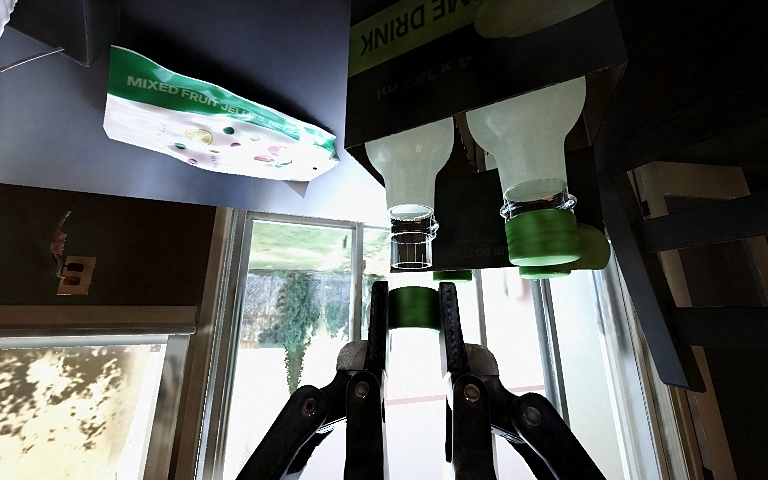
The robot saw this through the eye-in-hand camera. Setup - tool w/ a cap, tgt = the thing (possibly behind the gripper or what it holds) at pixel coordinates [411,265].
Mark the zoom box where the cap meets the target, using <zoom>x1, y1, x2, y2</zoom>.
<zoom>350, 230, 470, 350</zoom>
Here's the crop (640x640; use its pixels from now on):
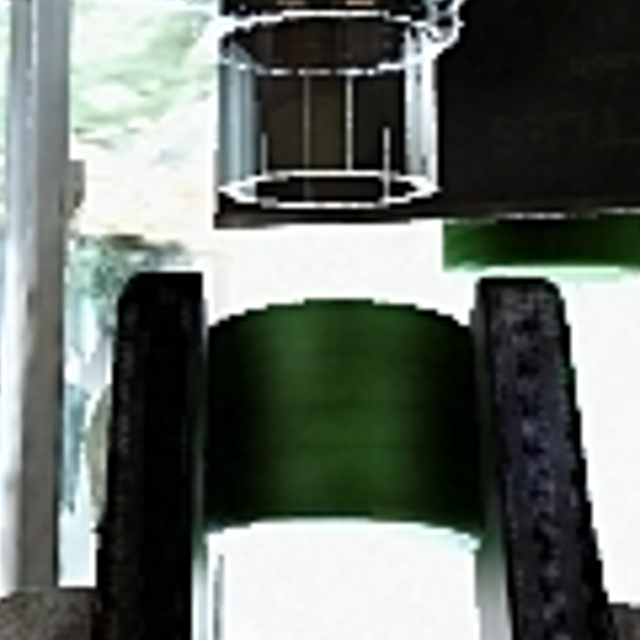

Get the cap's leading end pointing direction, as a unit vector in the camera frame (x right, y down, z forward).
[0.03, -0.88, 0.47]

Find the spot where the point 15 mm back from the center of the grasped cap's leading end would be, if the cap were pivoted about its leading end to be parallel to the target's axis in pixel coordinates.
[343, 515]

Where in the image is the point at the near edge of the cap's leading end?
[338, 295]

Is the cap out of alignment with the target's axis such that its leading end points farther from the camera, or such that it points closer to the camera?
farther

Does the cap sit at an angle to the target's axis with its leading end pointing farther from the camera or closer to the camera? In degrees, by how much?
farther, 13°

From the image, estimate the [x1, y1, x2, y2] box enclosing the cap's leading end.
[197, 295, 482, 380]

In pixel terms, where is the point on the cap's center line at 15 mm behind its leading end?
[342, 512]

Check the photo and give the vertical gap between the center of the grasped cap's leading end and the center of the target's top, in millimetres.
13.6 mm

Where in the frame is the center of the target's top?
[328, 190]

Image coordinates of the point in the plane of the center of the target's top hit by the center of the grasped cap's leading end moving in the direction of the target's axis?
[334, 191]

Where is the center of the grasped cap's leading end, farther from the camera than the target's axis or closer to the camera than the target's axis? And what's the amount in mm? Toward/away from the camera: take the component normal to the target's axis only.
Hard to tell from this view: probably between 4.0 mm closer and 9.0 mm farther. I'd look again from closer, or from another side.

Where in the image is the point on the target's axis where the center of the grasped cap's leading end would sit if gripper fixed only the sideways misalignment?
[332, 341]

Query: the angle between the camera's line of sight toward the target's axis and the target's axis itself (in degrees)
81°
